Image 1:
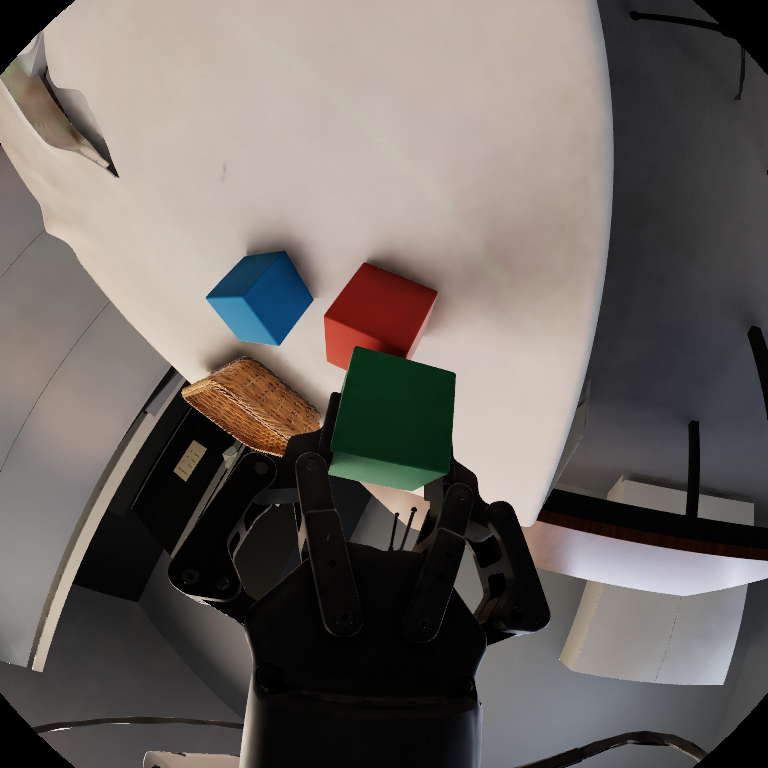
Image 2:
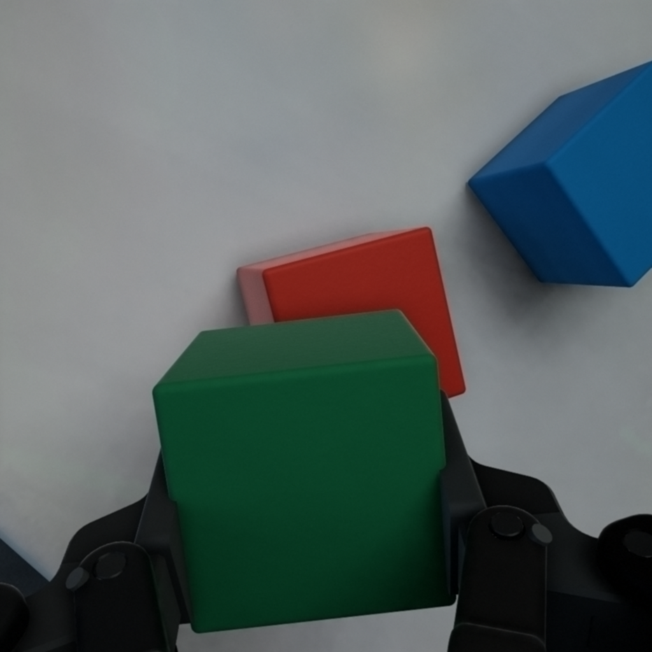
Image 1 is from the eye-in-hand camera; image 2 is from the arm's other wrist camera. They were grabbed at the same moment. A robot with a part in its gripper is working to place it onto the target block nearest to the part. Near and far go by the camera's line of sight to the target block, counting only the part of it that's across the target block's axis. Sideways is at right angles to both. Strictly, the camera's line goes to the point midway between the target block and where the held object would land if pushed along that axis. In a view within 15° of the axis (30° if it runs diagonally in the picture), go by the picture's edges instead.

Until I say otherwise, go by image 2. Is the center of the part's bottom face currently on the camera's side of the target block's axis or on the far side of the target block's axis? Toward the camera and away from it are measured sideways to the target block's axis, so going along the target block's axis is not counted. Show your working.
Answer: Image 2: leading end at (310, 413), target block at (371, 335)
Image 1: leading end at (393, 381), target block at (361, 357)
Let g be the gap along the axis, d the offset away from image 2's camera, and s the offset downward in image 2
s ≈ 25.6 mm
In image 2 it looks -8.4 mm out along the axis: 0.35 g + 0.92 d - 0.18 s = -8.4
In image 1 it looks 2.1 mm out along the axis: 0.88 g - 0.25 d - 0.41 s = 2.1
Solving: g = 11.9 mm, d = -8.6 mm
=> Camera's side
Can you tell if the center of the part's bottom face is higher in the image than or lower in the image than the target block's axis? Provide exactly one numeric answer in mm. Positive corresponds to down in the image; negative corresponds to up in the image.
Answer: 25.6
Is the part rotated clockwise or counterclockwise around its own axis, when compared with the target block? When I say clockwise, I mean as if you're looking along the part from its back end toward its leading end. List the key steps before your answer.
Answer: Across its leading end, its midline runs from (212, 424) to (409, 402)
Matched to the target block, that would run from (214, 436) to (408, 390)
So it's rolled about 7° clockwise
=> Clockwise
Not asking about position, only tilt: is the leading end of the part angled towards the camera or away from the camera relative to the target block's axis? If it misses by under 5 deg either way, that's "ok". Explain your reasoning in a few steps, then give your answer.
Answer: Leading end at (310, 413)
30 mm back along its center line: (310, 459)
If it were straight, that would be at (347, 444)
The difference has a component of 23.8 px towards the camera
At about 4.48 px/mm, that's 23.8 / 4.48 = 5.3 mm
Its back end leans asin(5.3 / 30) = 10° that way, so its leading end points away from the camera
=> Away
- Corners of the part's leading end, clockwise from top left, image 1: (354, 343), (457, 371), (422, 410), (340, 389)
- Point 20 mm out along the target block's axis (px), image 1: (345, 385)
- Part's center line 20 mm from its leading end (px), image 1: (388, 416)
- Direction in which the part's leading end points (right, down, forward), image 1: [0.15, -0.86, 0.48]
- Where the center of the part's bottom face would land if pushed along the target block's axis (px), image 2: (299, 403)
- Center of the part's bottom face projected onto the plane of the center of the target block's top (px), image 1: (402, 364)
